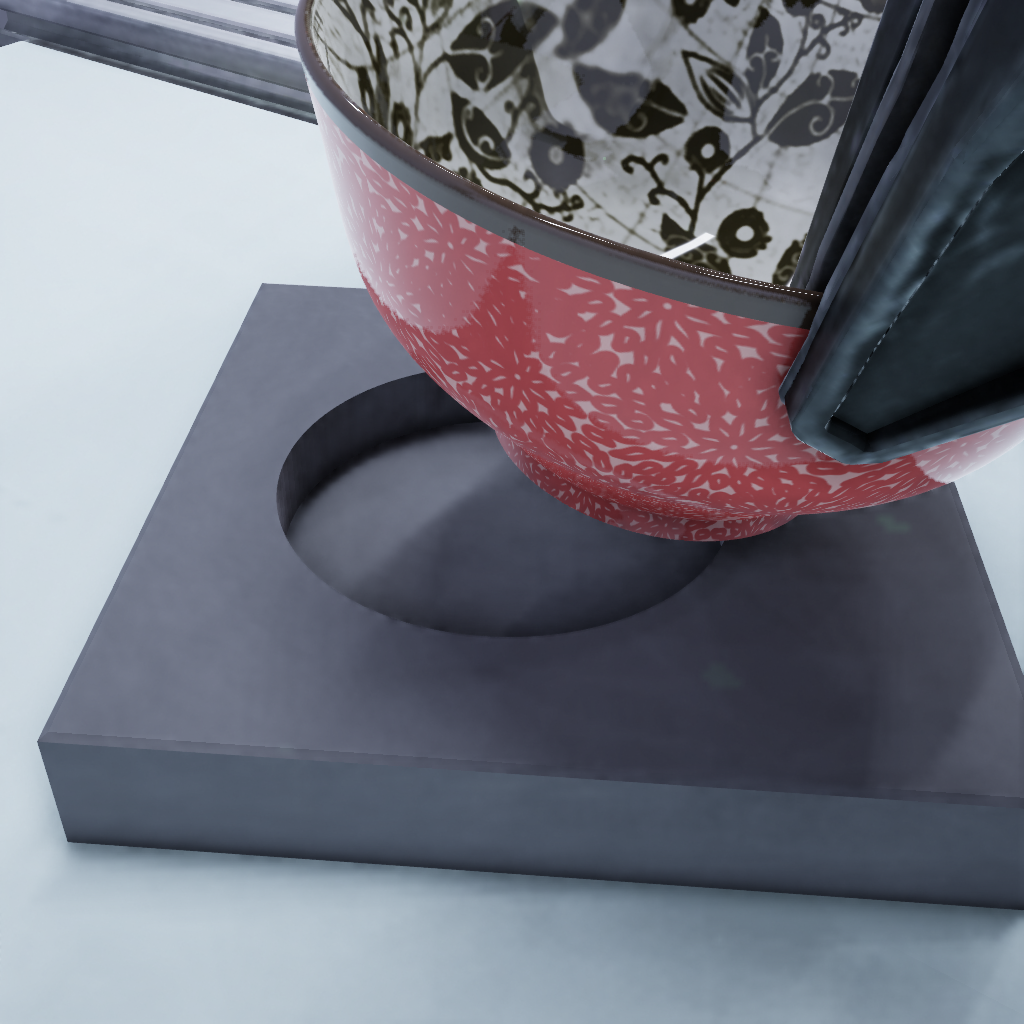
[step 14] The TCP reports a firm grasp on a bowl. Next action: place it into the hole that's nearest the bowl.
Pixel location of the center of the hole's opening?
(505, 481)
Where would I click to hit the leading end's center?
(656, 432)
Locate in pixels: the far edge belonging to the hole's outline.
(521, 365)
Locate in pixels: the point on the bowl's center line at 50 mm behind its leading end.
(741, 129)
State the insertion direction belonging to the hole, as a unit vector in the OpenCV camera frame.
[-0.02, 0.79, 0.61]
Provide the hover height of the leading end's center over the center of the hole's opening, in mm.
11 mm
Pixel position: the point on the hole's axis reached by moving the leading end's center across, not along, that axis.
(506, 427)
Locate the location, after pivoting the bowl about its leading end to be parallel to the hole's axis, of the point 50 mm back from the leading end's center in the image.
(690, 120)
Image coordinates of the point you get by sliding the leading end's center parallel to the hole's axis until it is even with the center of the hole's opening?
(650, 486)
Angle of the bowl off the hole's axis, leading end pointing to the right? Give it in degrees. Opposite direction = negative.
-8
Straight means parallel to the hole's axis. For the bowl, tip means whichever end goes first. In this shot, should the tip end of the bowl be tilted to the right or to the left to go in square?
It should be tilted to the right.
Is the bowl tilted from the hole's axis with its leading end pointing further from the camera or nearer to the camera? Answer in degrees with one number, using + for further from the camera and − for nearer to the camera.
2
